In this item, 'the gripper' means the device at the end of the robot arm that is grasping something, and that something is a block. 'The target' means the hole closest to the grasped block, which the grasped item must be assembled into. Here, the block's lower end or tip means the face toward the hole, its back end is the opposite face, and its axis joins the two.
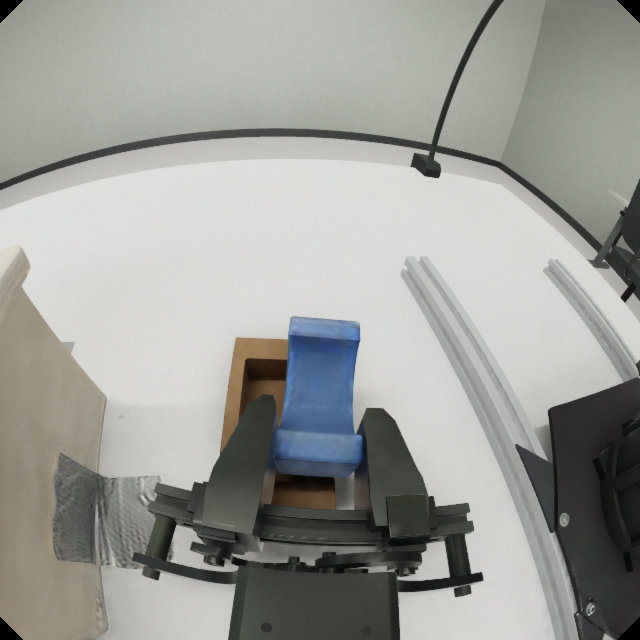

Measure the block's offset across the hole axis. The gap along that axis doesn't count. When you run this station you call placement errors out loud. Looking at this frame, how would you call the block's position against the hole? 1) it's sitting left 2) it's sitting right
2
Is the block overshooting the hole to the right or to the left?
right
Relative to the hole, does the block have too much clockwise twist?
Yes.
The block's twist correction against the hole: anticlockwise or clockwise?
The twist correction is anticlockwise.
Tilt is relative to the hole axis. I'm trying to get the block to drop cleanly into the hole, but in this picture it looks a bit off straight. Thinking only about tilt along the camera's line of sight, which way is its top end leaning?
Toward the camera
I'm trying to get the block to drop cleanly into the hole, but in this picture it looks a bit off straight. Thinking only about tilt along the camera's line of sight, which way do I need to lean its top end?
Away from the camera
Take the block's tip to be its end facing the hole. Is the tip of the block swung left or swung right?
It's swung right.
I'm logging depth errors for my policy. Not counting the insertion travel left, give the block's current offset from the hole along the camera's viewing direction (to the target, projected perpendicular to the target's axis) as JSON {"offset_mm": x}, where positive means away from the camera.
{"offset_mm": 2.4}
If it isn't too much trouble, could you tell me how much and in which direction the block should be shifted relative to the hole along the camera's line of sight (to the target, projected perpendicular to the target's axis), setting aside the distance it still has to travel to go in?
2.4 mm toward the camera
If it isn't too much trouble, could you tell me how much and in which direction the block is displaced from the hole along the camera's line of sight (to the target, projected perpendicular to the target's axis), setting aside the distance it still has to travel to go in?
2.4 mm away from the camera
